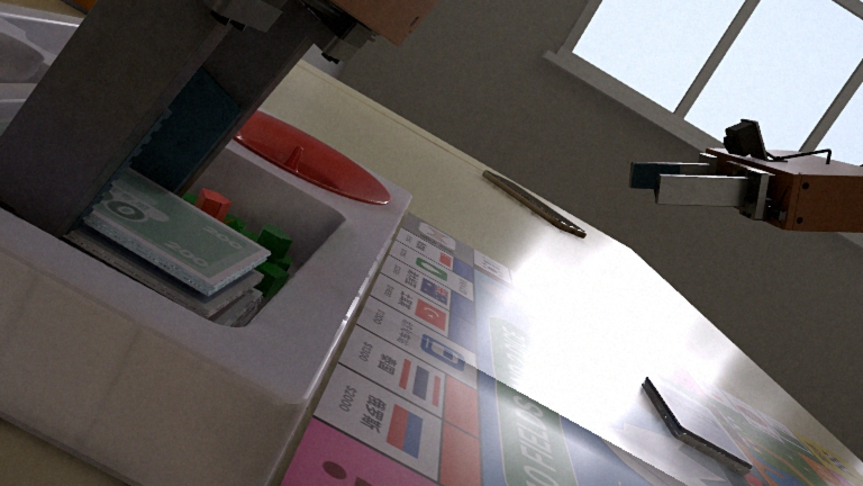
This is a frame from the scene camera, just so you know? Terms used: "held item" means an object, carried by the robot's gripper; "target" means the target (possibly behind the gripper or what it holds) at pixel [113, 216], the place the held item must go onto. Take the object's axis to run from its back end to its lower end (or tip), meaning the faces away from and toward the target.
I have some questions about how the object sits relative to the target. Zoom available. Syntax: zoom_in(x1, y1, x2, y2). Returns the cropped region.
zoom_in(0, 16, 470, 486)
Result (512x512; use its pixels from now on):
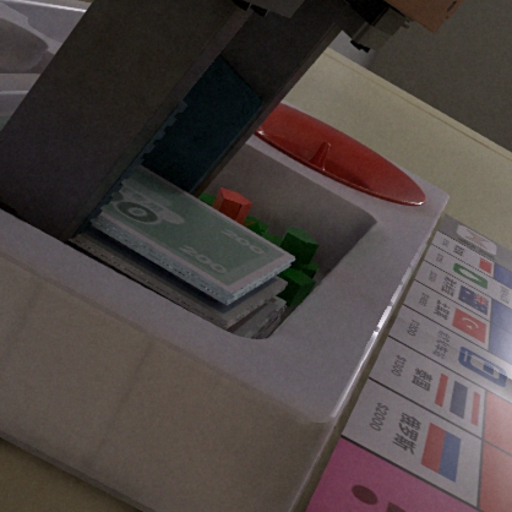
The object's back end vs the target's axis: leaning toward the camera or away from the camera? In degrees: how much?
1° toward
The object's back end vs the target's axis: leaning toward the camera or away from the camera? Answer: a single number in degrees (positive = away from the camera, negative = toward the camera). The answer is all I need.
-1
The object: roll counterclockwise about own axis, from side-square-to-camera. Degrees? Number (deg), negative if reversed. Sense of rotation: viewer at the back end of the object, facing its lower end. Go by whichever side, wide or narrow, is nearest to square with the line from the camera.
-25
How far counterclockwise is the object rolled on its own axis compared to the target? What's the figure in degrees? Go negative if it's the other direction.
-1
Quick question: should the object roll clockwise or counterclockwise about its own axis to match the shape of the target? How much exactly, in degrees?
1° counterclockwise
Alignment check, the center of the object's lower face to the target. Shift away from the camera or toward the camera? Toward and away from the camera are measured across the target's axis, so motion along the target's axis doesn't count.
toward
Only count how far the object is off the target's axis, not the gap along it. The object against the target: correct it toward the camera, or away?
toward the camera
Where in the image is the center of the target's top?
[123, 218]
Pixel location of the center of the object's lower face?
[125, 203]
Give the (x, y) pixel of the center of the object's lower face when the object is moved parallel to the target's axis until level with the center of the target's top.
[121, 213]
